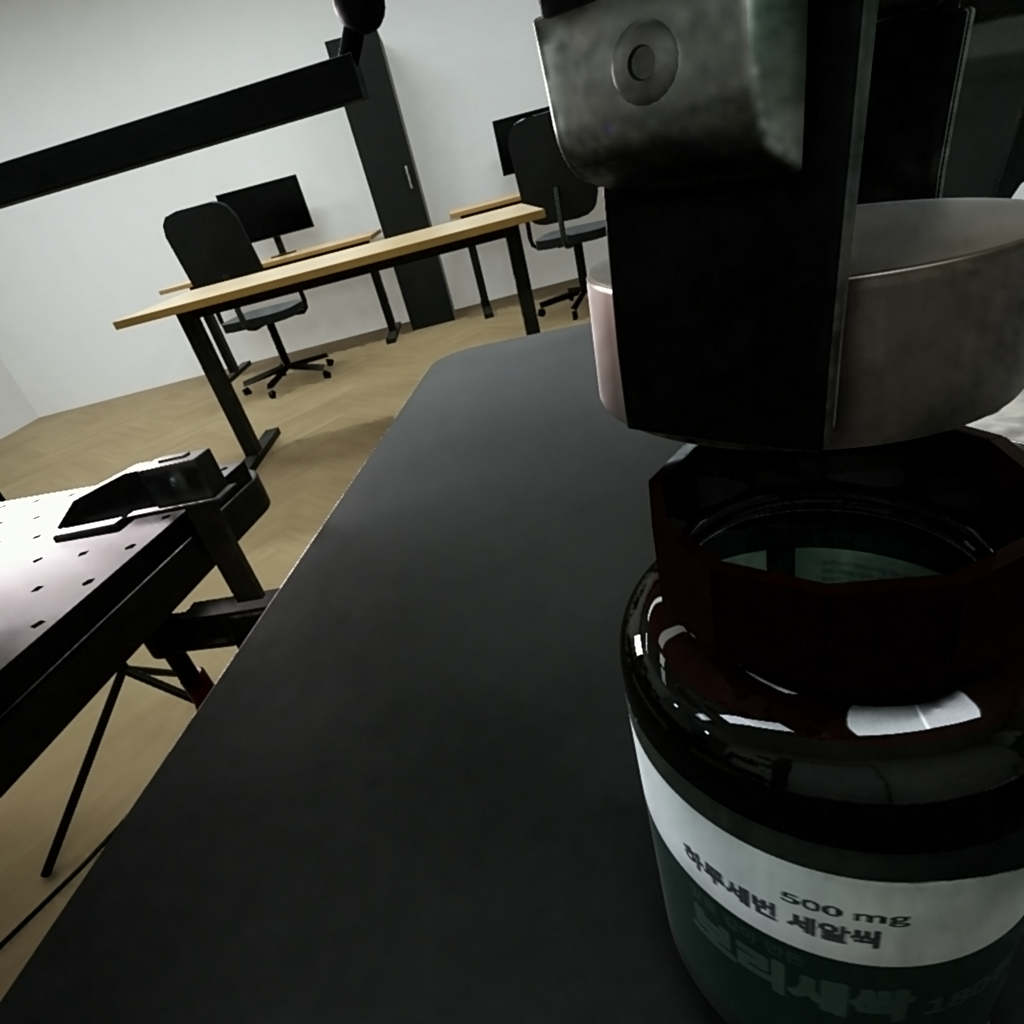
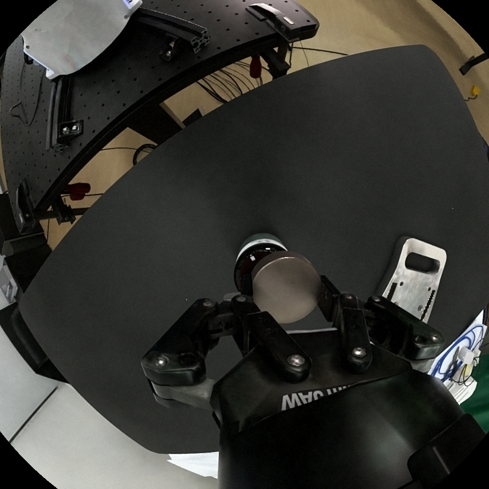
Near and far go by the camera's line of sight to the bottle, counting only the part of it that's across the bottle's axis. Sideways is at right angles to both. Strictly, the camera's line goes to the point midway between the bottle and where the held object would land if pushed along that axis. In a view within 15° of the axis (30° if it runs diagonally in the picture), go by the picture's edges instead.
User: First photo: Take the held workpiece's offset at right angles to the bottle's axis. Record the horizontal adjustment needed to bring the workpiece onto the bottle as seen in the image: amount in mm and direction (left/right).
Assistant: 5 mm right

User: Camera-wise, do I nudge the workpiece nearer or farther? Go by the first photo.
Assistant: nearer

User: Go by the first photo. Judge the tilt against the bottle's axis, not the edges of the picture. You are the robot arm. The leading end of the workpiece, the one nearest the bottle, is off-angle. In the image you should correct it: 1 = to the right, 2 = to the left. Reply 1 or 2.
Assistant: 1

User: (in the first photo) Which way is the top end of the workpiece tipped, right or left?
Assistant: It's tipped right.
